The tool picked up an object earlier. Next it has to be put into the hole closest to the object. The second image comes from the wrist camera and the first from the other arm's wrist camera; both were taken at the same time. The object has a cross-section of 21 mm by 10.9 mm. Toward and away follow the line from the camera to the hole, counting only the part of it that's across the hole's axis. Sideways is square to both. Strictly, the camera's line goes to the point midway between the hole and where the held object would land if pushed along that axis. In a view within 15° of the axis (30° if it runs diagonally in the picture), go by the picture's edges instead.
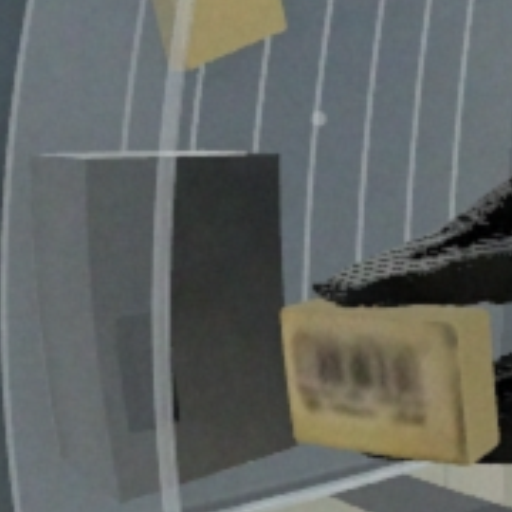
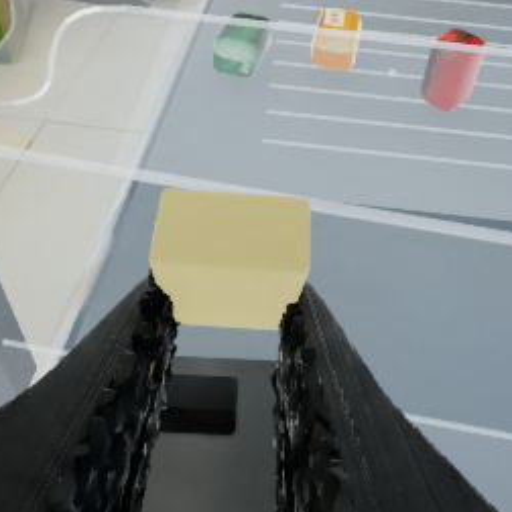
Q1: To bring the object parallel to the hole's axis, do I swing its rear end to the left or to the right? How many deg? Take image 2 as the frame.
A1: 1° right
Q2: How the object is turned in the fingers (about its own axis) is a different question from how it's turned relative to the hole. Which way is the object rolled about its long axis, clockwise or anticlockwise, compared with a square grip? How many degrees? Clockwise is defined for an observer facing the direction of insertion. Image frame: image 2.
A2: 0°
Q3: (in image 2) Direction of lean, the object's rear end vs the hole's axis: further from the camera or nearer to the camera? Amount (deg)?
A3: 15° nearer
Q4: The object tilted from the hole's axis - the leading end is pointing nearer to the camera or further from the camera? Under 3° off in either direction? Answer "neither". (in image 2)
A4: Further
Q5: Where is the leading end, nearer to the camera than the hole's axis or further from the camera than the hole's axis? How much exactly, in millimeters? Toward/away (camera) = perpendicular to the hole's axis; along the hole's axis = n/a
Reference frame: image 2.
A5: 5.0 mm nearer
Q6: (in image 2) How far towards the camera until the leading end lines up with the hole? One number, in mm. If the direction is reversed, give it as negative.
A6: -5.0
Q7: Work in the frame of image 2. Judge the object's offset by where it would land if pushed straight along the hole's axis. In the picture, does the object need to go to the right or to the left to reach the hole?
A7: It needs to go to the left.
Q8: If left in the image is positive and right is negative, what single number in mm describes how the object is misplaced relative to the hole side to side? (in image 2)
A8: -9.6 mm
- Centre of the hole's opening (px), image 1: (147, 372)
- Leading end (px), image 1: (304, 368)
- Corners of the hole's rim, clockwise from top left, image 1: (114, 318), (168, 309), (181, 421), (129, 435)
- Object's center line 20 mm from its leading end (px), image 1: (409, 380)
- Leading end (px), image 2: (230, 295)
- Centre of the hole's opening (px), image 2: (188, 403)
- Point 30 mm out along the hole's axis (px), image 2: (182, 339)
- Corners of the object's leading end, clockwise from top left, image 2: (176, 261), (290, 268), (288, 332), (166, 324)
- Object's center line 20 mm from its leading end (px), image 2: (231, 258)
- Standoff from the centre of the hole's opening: 52.9 mm
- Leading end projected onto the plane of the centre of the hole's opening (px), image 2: (230, 420)
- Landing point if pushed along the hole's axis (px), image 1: (155, 318)
